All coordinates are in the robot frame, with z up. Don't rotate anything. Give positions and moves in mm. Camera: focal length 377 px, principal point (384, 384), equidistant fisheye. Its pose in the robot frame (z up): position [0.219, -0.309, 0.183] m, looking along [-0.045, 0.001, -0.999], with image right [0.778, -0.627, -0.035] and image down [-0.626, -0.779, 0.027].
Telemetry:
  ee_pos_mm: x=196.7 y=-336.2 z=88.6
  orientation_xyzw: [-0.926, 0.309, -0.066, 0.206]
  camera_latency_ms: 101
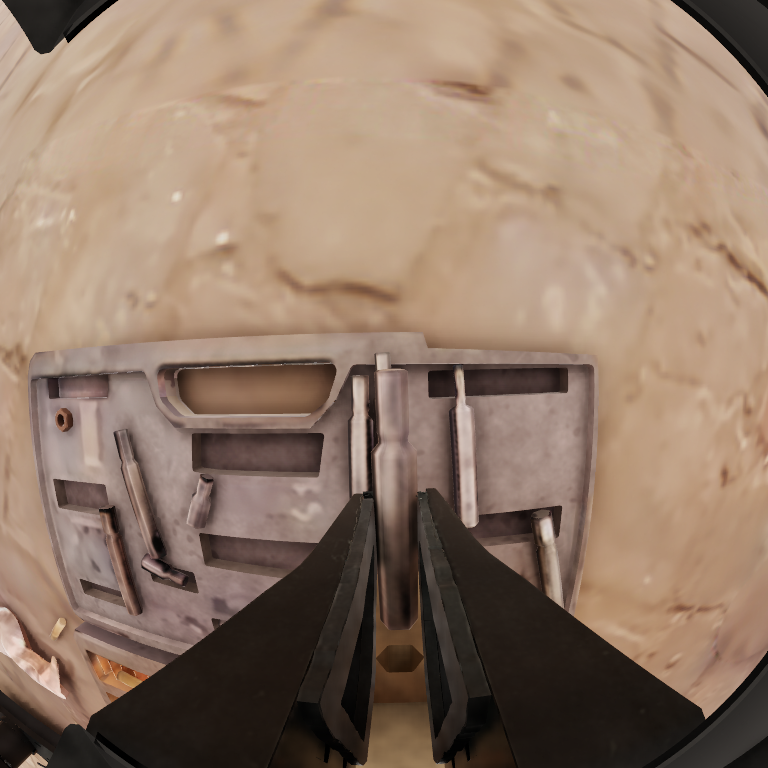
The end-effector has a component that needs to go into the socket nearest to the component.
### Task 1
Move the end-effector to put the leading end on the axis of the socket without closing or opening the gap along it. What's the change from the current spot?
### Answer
x=-0.1 y=0.0 z=-0.3
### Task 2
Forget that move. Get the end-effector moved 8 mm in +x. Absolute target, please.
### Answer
x=204.7 y=-336.2 z=88.6
